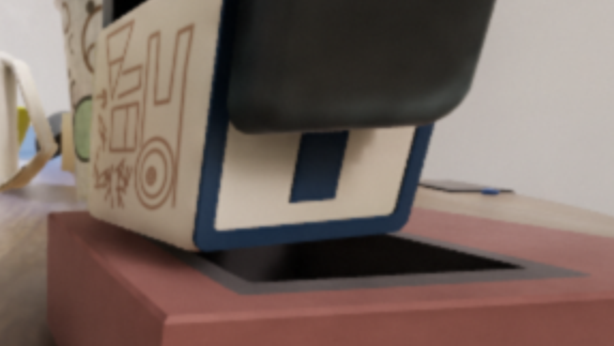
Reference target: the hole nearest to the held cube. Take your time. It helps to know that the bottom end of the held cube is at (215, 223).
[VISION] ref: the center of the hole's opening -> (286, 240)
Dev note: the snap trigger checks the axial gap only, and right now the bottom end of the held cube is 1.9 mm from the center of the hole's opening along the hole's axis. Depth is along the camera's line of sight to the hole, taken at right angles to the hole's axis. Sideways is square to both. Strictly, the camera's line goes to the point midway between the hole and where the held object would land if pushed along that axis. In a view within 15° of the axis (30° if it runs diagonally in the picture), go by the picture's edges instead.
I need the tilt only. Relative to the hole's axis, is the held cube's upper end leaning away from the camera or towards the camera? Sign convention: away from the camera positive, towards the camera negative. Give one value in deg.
+1

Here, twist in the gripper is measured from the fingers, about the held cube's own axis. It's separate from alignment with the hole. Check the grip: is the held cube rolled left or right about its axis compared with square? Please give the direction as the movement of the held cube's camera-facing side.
Right

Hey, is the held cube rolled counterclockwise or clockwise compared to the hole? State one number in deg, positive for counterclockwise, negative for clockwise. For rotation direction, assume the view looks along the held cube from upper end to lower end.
+8

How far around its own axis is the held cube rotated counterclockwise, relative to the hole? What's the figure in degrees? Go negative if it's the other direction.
+8
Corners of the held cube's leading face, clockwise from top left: (81, 216), (228, 204), (411, 232), (192, 254)
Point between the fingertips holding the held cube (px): (222, 140)
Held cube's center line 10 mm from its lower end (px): (223, 155)
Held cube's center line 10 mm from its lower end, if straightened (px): (224, 155)
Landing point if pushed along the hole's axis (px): (213, 235)
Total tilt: 2 degrees
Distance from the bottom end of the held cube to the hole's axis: 9.2 mm
